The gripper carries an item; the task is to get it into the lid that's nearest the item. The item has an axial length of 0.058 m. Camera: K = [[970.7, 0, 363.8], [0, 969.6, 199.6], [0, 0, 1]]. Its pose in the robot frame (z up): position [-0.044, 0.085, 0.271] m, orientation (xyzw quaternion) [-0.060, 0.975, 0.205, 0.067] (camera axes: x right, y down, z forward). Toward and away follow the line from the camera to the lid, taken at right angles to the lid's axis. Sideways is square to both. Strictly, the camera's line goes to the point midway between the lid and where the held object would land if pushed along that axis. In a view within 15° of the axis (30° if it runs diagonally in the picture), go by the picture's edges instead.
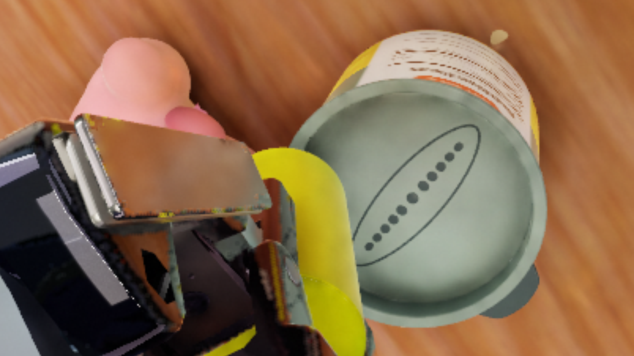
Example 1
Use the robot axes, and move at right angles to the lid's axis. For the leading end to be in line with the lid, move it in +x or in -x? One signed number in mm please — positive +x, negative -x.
-29

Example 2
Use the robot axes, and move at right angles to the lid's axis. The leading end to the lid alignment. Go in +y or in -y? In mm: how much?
2 mm +y

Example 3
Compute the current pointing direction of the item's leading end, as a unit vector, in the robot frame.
[0.24, -0.01, -0.97]

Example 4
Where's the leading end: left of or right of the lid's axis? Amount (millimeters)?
28 mm left

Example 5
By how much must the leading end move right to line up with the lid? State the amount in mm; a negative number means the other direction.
28

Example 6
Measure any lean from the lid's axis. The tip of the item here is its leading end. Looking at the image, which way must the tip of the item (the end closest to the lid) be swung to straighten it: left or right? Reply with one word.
right

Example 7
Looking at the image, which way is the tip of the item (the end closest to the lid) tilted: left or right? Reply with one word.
left
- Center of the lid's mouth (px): (408, 210)
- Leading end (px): (283, 205)
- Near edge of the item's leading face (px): (304, 149)
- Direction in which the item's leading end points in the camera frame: [-0.08, -0.42, 0.90]

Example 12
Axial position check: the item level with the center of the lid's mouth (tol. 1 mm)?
No
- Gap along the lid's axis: 12 mm
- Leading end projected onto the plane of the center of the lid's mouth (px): (294, 186)
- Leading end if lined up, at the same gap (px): (403, 231)
